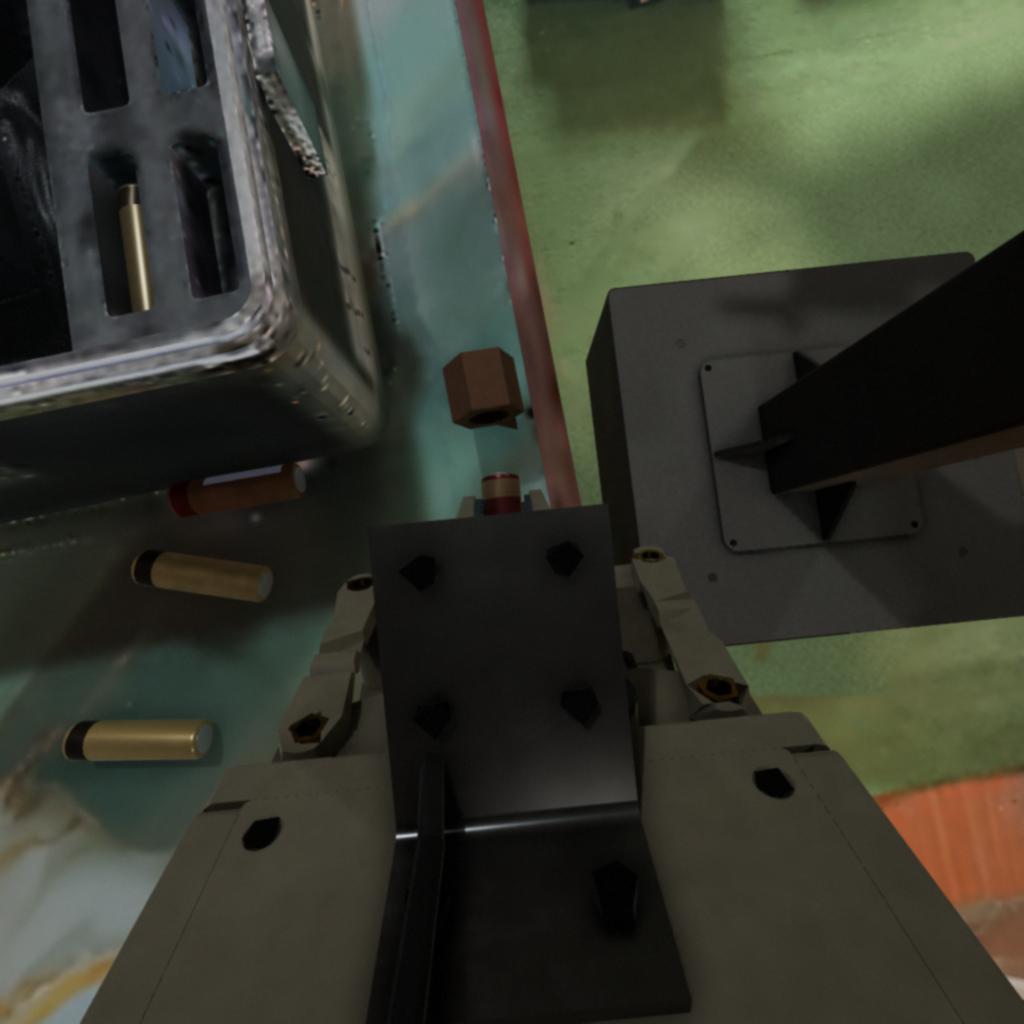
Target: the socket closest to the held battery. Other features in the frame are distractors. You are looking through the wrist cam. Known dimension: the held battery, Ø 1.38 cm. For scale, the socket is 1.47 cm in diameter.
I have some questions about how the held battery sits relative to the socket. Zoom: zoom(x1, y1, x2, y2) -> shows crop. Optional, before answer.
zoom(430, 380, 600, 550)
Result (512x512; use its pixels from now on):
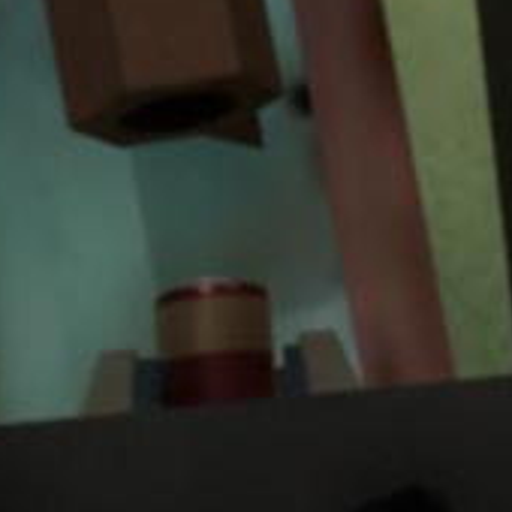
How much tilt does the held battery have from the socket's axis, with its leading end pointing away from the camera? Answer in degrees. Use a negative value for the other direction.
-0.6
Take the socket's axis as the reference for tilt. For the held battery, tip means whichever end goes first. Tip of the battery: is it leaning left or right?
Right.
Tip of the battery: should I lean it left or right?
Left.
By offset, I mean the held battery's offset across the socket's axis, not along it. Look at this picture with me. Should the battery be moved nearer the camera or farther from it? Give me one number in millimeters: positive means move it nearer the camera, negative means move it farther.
+3 mm
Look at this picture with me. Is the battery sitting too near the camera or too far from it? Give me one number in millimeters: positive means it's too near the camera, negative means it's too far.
-3 mm
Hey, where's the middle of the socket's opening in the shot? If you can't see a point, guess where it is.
(177, 113)
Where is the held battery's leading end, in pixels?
(209, 280)
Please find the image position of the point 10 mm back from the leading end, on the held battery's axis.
(216, 362)
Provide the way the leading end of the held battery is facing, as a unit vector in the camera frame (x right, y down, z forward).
[-0.09, -0.99, 0.09]
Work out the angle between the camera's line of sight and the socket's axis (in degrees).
73.7°
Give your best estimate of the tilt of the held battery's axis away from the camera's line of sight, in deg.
80.3°
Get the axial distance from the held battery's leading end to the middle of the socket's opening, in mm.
20 mm
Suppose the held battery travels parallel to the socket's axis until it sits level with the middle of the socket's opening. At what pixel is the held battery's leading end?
(177, 121)
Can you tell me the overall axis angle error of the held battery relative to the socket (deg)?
5.9°
